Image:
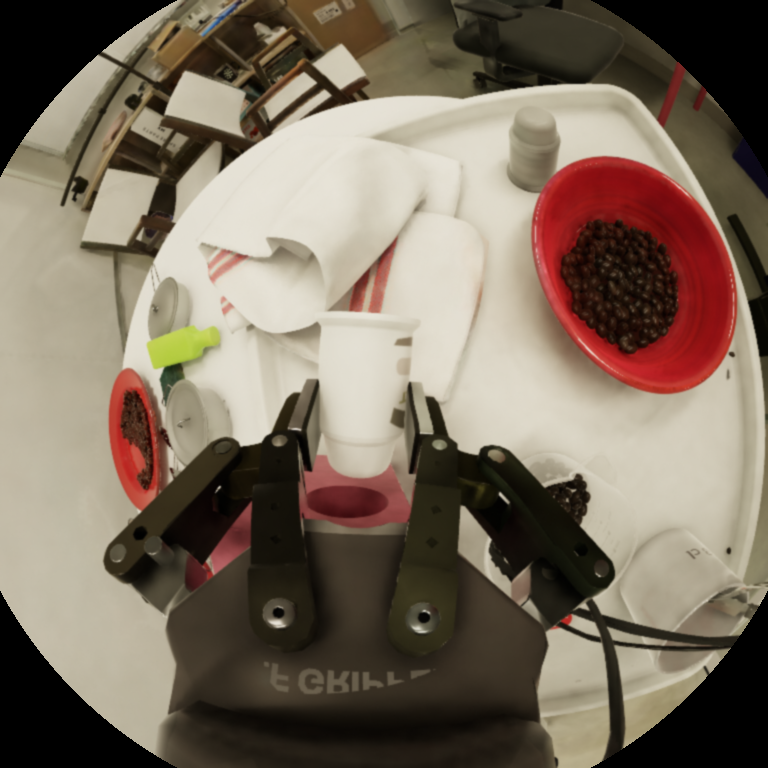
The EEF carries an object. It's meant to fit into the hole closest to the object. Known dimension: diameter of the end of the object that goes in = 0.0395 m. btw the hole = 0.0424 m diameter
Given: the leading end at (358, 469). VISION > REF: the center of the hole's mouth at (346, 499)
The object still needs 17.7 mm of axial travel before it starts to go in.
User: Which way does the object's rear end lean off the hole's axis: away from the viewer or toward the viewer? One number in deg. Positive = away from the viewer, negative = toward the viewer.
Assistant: -8
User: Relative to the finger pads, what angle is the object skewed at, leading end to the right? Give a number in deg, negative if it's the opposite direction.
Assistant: -2
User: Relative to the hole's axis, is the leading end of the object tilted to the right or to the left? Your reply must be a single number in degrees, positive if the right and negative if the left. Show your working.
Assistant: Leading end at (358, 469)
50 mm back along its center line: (364, 364)
If it were straight, that would be at (362, 363)
The difference has a component of 1.6 px to the right
At about 2.22 px/mm, that's 1.6 / 2.22 = 0.7 mm
Its rear end leans asin(0.7 / 50) = 1° that way, so its leading end points to the left
=> -1
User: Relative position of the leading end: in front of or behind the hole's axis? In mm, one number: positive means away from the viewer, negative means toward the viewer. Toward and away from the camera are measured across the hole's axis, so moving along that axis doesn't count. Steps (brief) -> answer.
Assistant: Leading end at (358, 469), hole at (346, 499)
Gap along the axis ≈ 17.7 mm
Pushed straight in, it lands at (357, 503)
Its miss has a component of 3.0 px toward the viewer
Scale that way ≈ 0.77 px/mm
Offset = 3.0 / 0.77 = 3.9 mm
=> -3.9
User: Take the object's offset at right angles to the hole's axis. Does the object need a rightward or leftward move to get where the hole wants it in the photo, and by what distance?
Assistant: Leftward, 5.7 mm
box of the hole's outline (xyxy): [304, 485, 388, 518]
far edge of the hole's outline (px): (347, 485)
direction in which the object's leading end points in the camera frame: [-0.07, 0.99, 0.15]
